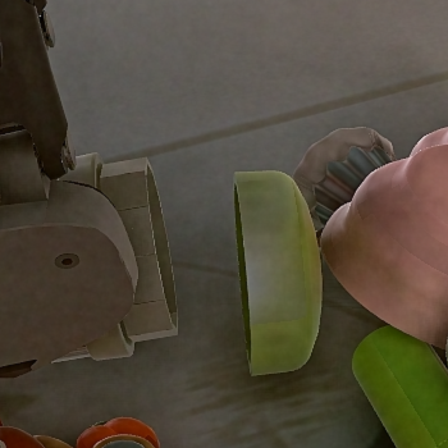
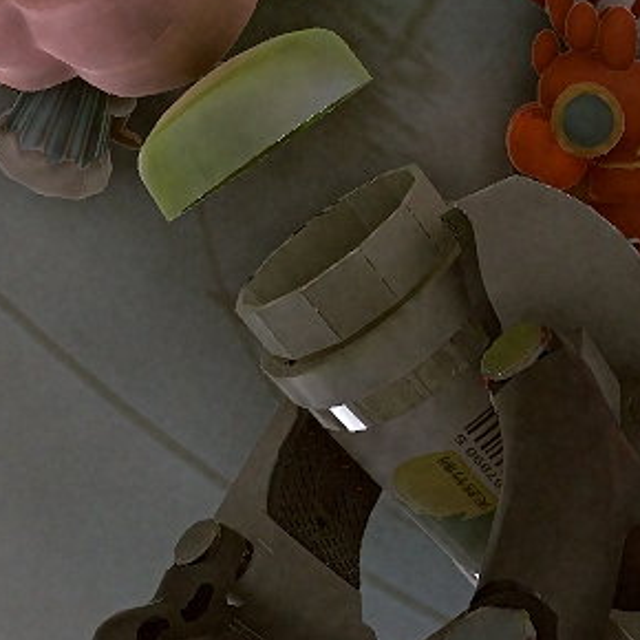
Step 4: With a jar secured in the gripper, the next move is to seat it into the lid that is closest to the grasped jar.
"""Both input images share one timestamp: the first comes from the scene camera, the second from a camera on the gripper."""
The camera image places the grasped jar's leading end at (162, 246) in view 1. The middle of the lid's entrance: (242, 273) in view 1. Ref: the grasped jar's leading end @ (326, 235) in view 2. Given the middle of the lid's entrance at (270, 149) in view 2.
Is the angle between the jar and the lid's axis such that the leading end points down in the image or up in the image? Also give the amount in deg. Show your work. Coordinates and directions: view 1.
Leading end at (162, 246)
10 mm back along its center line: (114, 254)
If it were straight, that would be at (113, 249)
The difference has a component of 4.2 px down in the image
At about 4.84 px/mm, that's 4.2 / 4.84 = 0.9 mm
Its back end leans asin(0.9 / 10) = 5° that way, so its leading end points up in the image
Answer: Up, 5 deg
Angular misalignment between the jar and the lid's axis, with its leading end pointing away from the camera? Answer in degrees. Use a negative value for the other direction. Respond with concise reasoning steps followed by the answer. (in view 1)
If it were straight, the jar would be seen about 91° from end-on
It's seen about 95° from end-on
Its back end leans 95 - 91 = 4° away from the camera, so its leading end points towards the camera
Answer: -4
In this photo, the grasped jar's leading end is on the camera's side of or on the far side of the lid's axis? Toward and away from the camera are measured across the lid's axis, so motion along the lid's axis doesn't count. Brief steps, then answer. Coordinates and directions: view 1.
View 1: leading end at (162, 246), lid at (242, 273)
View 2: leading end at (326, 235), lid at (270, 149)
Let g be the gap along the axis, d the offset away from view 1's camera, and s the offset downward in view 1
s ≈ -7.1 mm
In view 1 it looks 16.1 mm out along the axis: 1.0 g + 0.04 d = 16.1
In view 2 it looks -0.6 mm across the axis (right is positive): -0.54 d + 0.84 s = -0.6
Solving: g = 16.5 mm, d = -9.9 mm
Answer: Camera's side
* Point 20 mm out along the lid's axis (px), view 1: (148, 280)
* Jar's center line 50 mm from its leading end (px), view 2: (495, 444)
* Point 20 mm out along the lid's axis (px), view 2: (336, 243)
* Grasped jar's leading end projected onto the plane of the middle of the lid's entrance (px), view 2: (266, 150)
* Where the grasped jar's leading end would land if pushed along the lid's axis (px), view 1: (241, 239)
